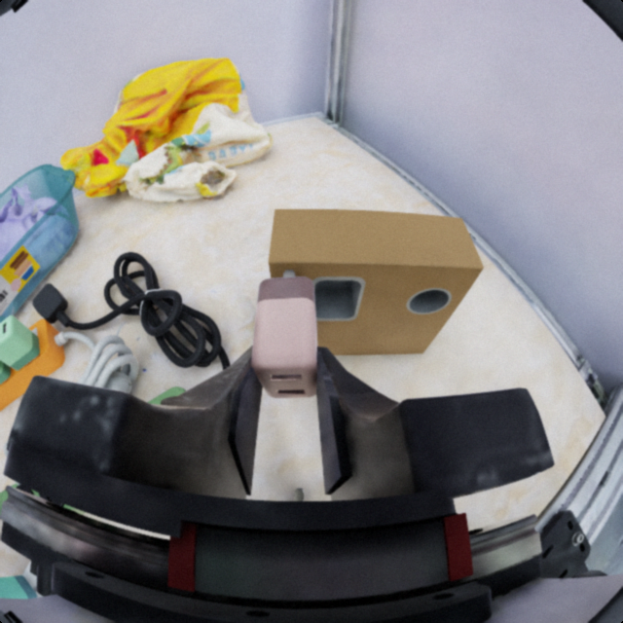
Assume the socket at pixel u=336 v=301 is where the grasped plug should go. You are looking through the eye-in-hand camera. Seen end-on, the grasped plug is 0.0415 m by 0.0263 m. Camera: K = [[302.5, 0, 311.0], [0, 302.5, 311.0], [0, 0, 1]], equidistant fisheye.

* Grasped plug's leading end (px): (290, 278)
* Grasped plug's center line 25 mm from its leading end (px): (289, 315)
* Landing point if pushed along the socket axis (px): (290, 275)
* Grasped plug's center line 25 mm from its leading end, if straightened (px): (288, 317)
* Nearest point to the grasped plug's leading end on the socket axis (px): (336, 303)
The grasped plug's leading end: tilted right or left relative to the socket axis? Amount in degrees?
1.1 degrees left
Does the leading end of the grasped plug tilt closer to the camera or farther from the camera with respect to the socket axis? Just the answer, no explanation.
Farther
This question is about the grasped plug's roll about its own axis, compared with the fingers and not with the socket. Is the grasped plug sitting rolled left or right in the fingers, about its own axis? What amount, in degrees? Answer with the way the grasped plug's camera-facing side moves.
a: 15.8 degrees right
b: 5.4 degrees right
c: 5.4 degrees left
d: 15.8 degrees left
c
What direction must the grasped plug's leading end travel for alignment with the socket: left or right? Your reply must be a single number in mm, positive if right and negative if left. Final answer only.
26.6
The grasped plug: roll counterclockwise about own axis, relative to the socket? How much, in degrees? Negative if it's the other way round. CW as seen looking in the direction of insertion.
3.7
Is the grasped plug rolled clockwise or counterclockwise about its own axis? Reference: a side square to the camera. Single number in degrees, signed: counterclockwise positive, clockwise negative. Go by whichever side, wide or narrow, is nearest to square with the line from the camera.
7.6
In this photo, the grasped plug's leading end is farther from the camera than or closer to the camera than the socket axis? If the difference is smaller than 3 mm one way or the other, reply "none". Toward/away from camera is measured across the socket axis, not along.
Closer
